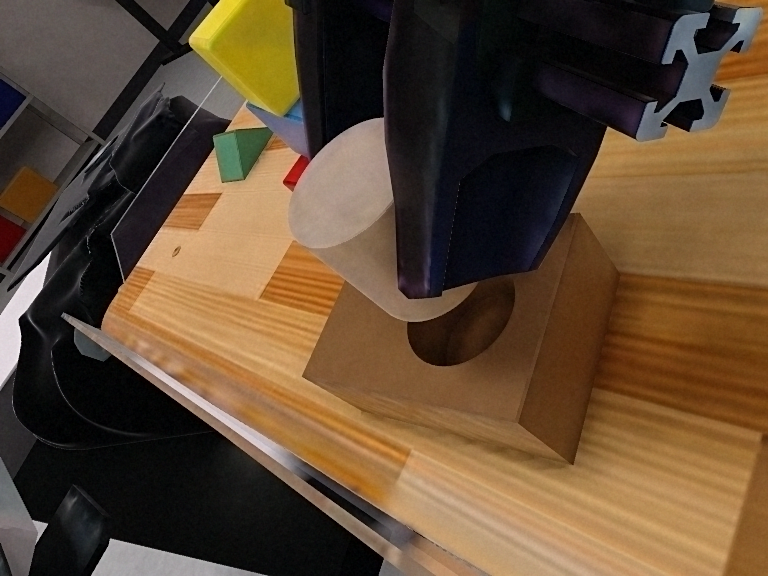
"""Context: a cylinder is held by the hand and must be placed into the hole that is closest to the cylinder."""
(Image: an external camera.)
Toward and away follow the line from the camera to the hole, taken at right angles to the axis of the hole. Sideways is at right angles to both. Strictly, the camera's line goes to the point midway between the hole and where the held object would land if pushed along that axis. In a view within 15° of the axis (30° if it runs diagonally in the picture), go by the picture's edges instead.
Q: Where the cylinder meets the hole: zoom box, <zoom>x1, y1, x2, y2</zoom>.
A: <zoom>320, 130, 670, 480</zoom>
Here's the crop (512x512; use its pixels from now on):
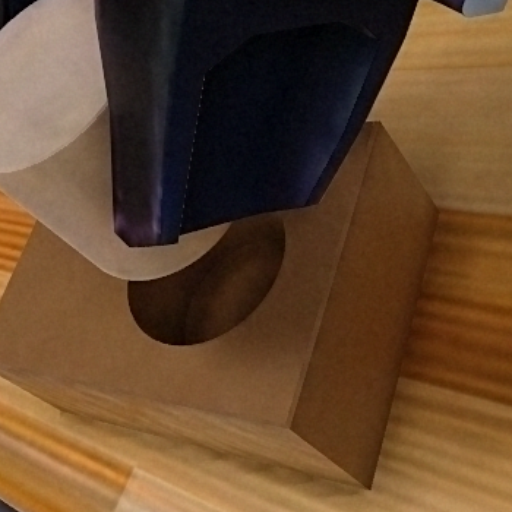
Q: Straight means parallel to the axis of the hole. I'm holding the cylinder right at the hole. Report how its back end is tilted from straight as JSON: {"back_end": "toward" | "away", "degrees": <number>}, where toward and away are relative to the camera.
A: {"back_end": "toward", "degrees": 5}
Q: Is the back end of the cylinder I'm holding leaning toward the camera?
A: Yes.
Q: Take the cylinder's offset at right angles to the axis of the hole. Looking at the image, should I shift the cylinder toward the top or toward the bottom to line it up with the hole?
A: Shift it toward the bottom of the image.
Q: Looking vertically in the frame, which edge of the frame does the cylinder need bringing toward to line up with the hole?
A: The bottom edge
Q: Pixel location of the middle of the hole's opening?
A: (201, 261)
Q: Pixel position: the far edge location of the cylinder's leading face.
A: (115, 152)
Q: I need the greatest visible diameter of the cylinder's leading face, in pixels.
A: 193
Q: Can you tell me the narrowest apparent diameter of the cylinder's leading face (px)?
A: 137
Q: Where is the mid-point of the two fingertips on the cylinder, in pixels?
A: (116, 147)
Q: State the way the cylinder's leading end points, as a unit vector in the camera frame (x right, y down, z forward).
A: [0.56, 0.46, 0.69]
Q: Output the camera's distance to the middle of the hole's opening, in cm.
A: 12.7 cm
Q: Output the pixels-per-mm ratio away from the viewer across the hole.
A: 4.5
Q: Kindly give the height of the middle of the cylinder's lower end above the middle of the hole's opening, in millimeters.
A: 15
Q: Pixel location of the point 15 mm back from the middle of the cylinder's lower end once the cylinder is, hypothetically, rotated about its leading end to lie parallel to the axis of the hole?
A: (100, 136)
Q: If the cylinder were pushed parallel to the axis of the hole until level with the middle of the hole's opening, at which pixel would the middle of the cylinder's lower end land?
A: (214, 244)
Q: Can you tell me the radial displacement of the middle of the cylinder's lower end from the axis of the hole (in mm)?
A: 3
